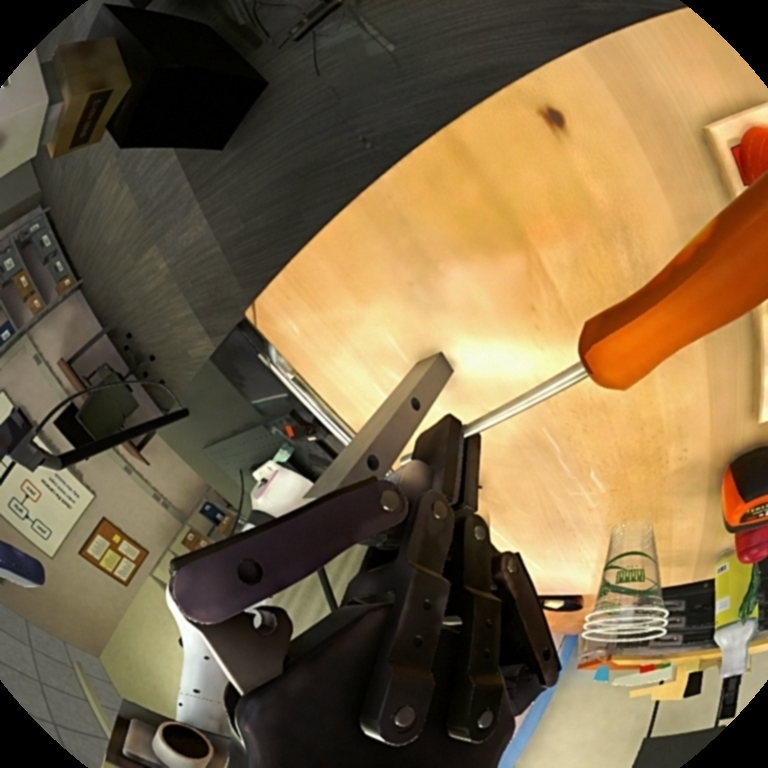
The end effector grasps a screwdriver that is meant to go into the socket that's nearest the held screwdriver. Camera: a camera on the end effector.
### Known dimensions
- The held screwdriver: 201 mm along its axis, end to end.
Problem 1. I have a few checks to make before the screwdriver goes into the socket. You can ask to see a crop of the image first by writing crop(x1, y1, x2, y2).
crop(330, 410, 430, 510)
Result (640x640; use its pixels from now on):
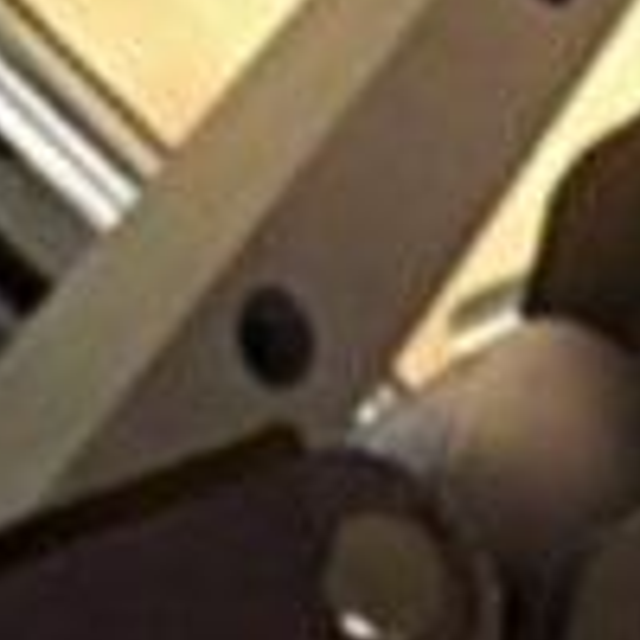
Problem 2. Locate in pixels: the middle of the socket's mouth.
(275, 337)
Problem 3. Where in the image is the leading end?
(469, 330)
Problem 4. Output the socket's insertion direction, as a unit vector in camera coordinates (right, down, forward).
[-0.68, 0.29, 0.67]
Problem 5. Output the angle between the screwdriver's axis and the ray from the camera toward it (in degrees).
41 degrees
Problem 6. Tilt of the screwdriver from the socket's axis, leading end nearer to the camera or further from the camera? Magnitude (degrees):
Hard to tell from this view: somewhere between 6 degrees nearer and 31 degrees further. A closer look or another angle would help.
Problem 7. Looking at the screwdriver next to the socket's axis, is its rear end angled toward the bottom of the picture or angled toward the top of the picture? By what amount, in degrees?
Can't tell exactly from this view: somewhere between 36 degrees up and 1 degree down. I'd look again from closer, or from another side.
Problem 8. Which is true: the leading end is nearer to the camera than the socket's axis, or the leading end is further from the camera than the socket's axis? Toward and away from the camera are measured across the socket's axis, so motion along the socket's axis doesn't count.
Nearer
